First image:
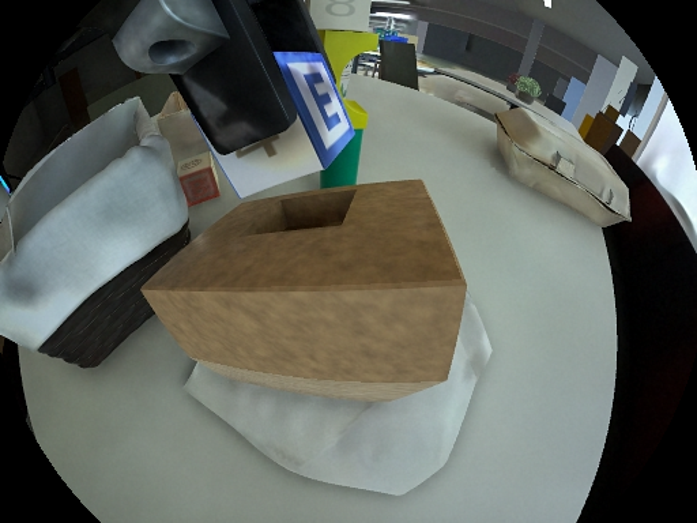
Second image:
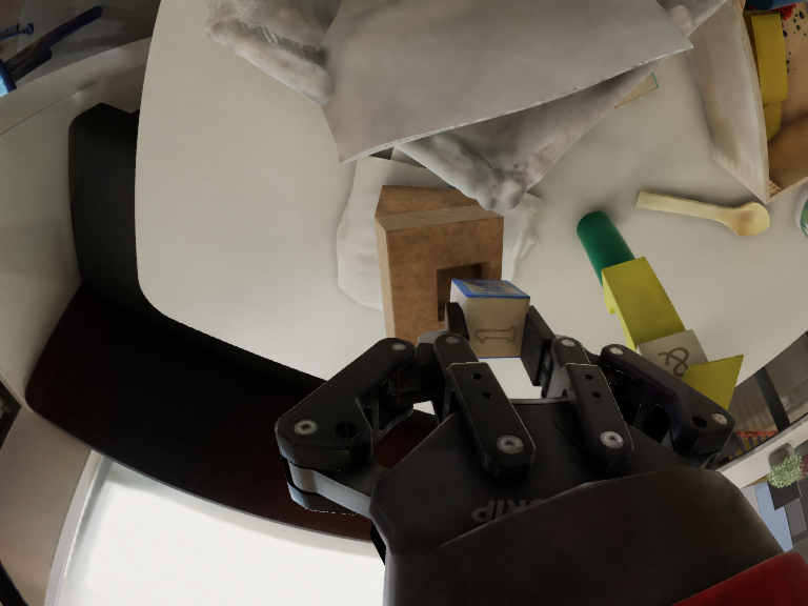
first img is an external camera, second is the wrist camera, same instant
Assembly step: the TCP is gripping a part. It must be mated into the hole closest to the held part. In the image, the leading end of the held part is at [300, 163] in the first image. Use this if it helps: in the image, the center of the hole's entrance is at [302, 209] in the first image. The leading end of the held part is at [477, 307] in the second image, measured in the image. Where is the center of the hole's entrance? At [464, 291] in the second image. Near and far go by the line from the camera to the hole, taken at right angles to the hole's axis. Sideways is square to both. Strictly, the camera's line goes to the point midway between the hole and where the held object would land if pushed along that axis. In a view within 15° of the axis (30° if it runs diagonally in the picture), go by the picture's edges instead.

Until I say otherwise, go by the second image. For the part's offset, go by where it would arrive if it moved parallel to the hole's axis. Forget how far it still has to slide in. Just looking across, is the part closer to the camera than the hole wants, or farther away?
farther away

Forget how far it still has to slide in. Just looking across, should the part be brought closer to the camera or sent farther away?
closer

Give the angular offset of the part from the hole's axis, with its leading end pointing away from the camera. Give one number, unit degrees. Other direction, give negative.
14

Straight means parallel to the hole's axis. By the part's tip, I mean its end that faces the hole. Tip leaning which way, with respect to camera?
Away from the camera.

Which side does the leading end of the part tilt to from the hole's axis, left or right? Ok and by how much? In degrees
right, 1°

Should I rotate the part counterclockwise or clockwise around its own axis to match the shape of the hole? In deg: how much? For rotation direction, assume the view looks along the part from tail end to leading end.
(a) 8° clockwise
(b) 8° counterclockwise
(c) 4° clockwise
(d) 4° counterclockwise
b

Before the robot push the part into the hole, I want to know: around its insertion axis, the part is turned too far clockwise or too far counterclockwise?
Too far clockwise

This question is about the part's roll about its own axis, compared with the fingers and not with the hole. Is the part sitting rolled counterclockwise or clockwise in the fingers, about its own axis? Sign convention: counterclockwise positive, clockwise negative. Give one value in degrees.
-1
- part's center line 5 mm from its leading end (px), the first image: [293, 148]
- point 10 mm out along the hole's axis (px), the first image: [295, 179]
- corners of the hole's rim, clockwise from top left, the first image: [238, 236], [279, 200], [357, 189], [341, 225]
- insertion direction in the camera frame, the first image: [0.16, 0.84, 0.52]
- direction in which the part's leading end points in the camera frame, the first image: [0.36, 0.72, 0.60]
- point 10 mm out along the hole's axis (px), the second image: [471, 299]
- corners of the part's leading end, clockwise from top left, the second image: [451, 278], [507, 280], [500, 334], [446, 334]
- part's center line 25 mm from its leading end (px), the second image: [492, 324]
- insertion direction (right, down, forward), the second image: [-0.26, -0.44, 0.86]
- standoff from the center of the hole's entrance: 14.8 mm
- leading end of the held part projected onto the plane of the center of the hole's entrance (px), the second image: [466, 295]
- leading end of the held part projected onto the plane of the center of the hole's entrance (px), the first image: [310, 207]
